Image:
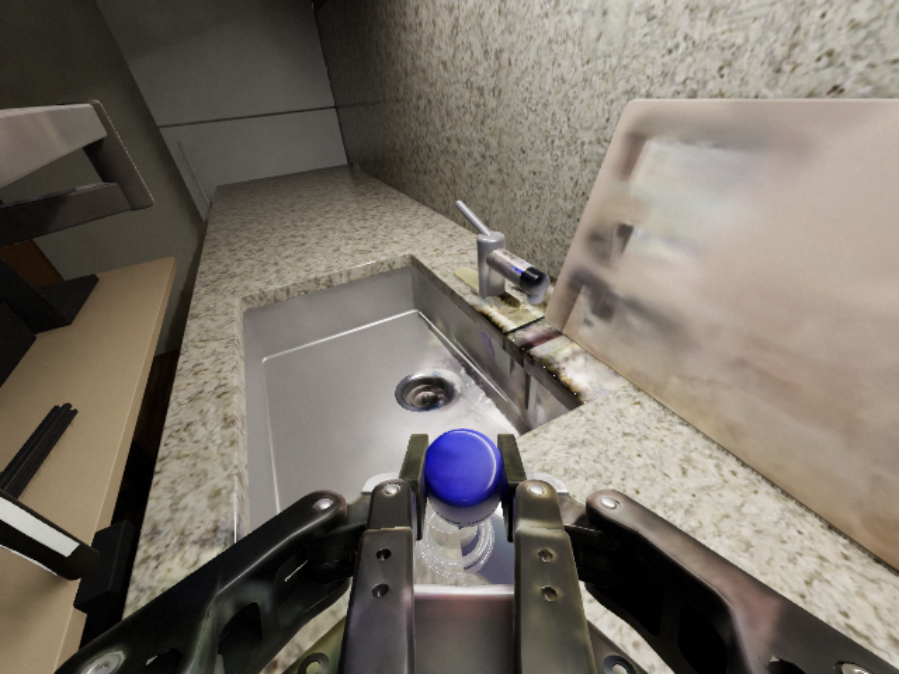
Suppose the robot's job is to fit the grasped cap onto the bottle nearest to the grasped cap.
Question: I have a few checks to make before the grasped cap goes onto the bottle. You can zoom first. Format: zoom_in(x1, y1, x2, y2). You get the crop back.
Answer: zoom_in(400, 420, 550, 570)
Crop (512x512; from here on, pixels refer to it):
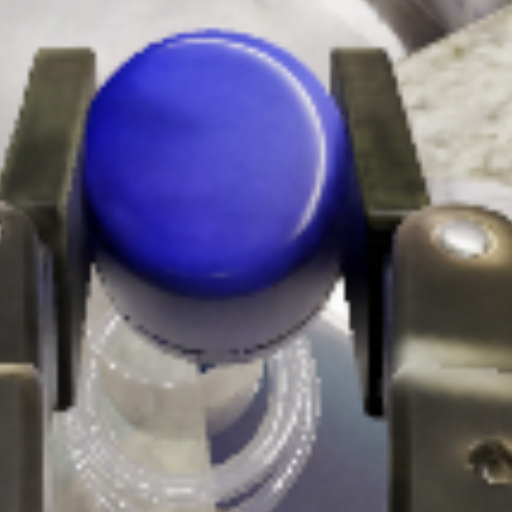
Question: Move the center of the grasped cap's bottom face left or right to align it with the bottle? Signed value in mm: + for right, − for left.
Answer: -6.5
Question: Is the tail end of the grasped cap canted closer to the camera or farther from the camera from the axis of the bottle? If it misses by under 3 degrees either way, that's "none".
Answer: Closer
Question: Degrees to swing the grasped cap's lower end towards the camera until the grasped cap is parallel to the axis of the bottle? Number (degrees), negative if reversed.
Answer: 10
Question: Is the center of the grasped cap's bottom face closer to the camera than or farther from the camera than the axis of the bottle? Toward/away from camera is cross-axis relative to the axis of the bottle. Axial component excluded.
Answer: Farther
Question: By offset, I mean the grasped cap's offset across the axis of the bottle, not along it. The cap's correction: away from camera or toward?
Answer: Toward the camera.
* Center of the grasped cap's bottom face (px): [218, 228]
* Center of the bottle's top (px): [172, 289]
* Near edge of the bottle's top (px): [183, 395]
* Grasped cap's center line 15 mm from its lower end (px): [213, 175]
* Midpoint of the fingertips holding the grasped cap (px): [211, 123]
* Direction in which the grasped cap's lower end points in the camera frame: [0.07, 0.70, 0.71]
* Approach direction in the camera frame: [0.08, 0.81, 0.59]
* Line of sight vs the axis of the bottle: 29 degrees
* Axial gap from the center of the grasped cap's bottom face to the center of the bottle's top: 8.7 mm
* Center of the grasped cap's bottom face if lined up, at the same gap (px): [166, 250]
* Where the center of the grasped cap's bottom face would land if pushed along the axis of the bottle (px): [222, 267]
